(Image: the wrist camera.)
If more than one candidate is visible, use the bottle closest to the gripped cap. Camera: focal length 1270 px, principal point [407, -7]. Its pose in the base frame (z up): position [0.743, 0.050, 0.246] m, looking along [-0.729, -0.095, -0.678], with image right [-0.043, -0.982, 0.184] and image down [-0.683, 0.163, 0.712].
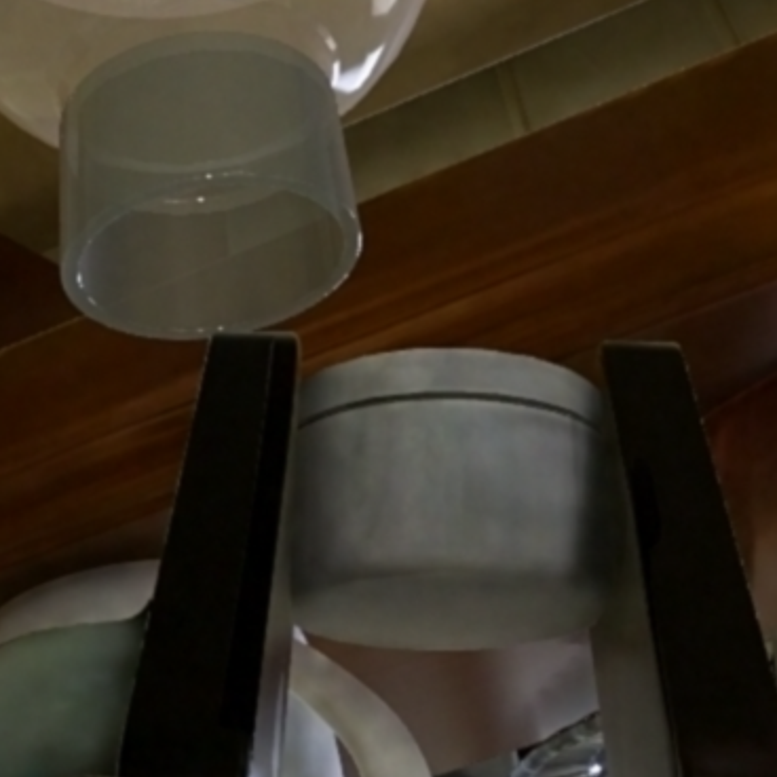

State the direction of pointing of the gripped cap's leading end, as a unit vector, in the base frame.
[0.07, -0.18, -0.98]
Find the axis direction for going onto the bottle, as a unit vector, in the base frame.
[0.00, 0.00, -1.00]
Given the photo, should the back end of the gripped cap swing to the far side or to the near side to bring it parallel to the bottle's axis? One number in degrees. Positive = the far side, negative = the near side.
-4
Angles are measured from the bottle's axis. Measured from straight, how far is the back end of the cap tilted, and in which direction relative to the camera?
4°, away from the camera
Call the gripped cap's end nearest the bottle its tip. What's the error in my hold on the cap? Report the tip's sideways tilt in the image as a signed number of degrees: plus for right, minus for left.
11°
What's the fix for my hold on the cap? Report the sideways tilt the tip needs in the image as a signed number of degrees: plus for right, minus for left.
-11°
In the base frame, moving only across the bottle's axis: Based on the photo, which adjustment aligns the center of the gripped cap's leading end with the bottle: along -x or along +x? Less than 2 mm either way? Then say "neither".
+x
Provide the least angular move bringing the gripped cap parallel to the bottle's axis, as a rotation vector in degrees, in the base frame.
[11, 4, 0]
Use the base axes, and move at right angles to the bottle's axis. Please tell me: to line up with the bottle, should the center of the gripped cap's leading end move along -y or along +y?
+y
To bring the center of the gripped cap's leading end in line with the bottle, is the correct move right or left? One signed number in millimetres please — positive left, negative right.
16.9
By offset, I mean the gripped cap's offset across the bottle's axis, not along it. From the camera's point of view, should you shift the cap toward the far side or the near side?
The near side
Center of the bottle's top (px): [215, 265]
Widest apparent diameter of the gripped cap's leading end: 325 px
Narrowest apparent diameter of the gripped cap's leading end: 122 px
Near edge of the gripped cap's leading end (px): [440, 343]
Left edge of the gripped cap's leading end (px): [279, 413]
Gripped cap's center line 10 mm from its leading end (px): [444, 539]
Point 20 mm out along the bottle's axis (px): [236, 490]
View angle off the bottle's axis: 58°
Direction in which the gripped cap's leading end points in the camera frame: [0.00, -0.77, 0.63]
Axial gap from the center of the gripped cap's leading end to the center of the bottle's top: 15.6 mm
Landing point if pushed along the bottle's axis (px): [407, 250]
